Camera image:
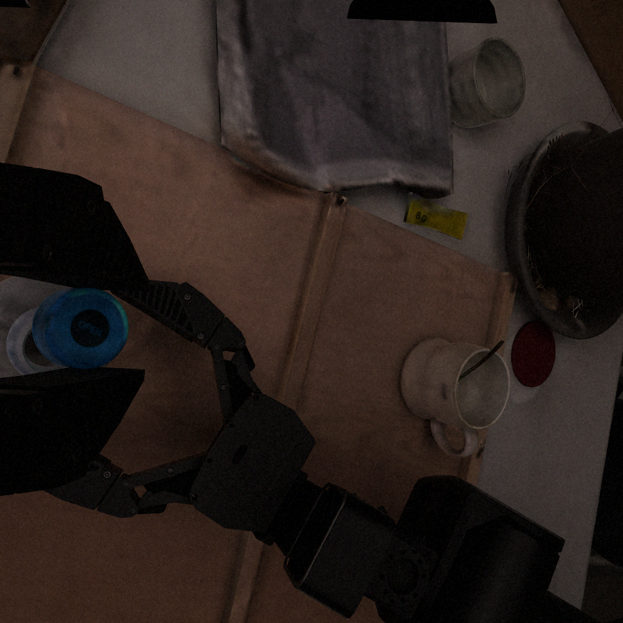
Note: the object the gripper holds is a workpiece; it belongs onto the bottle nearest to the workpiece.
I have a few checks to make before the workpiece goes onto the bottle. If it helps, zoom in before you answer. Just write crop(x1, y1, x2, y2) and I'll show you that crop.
crop(0, 240, 170, 410)
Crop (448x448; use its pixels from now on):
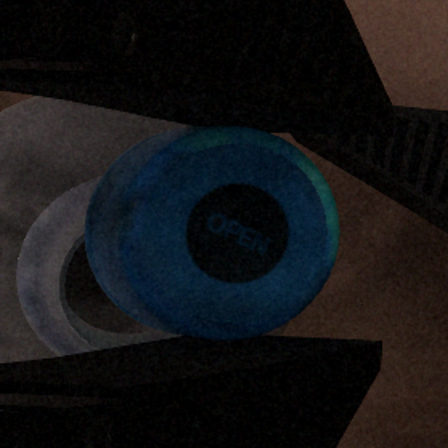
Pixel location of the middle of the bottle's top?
(144, 284)
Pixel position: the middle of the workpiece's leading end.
(197, 230)
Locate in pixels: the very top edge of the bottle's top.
(142, 202)
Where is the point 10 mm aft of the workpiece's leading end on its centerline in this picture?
(221, 232)
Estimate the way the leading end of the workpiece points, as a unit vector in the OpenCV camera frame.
[-0.67, 0.00, 0.74]
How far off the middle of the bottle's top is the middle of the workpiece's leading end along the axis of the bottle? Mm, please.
Can't tell exactly when looking along the axis: probably 2 to 27 mm. A look from the side would help.
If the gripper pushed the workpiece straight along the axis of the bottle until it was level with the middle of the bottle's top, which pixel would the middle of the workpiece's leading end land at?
(188, 225)
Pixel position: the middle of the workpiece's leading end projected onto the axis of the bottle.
(152, 291)
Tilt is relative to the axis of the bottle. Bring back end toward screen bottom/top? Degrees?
Toward screen bottom, 2°
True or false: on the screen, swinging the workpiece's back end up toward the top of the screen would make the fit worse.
True
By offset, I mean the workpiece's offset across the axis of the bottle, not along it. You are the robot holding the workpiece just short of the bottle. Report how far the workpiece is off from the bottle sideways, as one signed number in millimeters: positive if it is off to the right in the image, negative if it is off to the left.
+6 mm
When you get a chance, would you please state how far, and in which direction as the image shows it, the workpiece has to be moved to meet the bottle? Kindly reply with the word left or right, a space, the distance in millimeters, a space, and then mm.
left 6 mm
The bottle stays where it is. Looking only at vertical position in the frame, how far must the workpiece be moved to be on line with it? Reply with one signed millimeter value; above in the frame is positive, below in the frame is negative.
-9 mm
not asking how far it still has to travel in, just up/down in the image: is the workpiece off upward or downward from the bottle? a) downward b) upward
b
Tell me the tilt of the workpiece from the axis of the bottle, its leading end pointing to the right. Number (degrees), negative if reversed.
-11
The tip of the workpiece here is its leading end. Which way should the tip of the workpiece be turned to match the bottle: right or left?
Right
